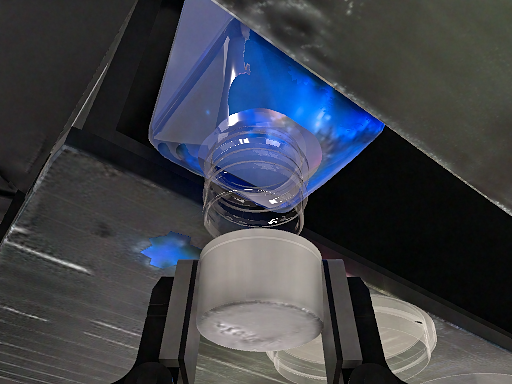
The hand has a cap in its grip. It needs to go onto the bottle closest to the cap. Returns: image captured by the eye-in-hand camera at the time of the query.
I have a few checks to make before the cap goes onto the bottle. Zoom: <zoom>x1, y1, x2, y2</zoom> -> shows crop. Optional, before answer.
<zoom>150, 134, 400, 384</zoom>
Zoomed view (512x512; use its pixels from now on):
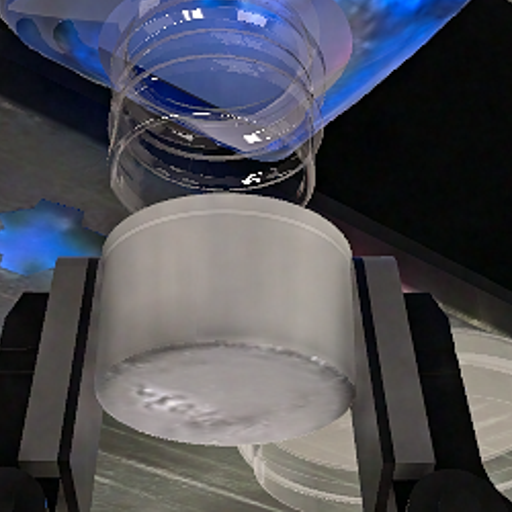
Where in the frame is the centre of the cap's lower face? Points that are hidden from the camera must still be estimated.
[226, 262]
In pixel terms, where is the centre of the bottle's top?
[210, 183]
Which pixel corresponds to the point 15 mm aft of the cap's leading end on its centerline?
[225, 347]
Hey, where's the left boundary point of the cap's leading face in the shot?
[101, 259]
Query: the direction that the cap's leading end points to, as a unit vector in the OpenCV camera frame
[0.02, -0.78, 0.63]
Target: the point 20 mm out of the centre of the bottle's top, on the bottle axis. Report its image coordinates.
[206, 287]
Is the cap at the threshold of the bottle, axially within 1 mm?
no
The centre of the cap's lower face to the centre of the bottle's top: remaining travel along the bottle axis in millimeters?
9 mm
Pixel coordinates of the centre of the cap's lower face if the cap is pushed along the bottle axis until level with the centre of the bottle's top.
[227, 219]
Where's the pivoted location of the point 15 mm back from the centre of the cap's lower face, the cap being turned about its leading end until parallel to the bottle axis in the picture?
[224, 344]
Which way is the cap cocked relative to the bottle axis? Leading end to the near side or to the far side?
near side
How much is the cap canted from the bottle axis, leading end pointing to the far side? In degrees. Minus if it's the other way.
-4
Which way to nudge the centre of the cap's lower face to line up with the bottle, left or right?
left
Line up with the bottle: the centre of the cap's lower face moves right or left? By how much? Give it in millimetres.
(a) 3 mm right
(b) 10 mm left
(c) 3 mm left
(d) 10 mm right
c
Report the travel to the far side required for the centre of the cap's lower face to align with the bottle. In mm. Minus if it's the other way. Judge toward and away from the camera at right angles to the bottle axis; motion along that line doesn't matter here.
-10
